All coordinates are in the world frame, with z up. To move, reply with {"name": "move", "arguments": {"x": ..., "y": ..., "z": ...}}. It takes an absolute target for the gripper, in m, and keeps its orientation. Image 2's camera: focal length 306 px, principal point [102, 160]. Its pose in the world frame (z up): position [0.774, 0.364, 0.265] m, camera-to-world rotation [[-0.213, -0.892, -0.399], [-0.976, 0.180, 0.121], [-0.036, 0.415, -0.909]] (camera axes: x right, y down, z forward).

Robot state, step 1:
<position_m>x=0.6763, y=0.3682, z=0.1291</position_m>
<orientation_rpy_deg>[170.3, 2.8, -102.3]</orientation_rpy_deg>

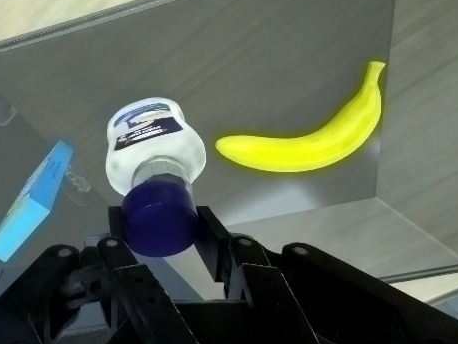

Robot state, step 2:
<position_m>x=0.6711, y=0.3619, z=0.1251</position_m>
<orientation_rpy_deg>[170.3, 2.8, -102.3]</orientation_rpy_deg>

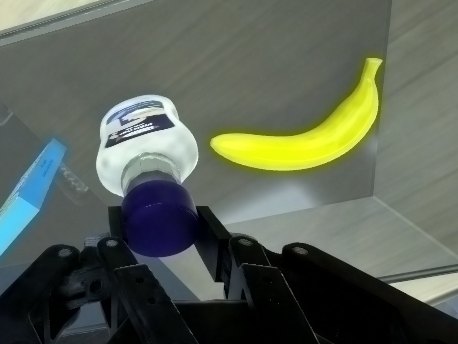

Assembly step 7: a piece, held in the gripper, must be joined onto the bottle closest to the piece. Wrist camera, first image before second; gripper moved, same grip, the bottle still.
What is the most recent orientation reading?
[170.3, 2.8, -102.3]
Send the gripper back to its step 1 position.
{"name": "move", "arguments": {"x": 0.6763, "y": 0.3682, "z": 0.1291}}
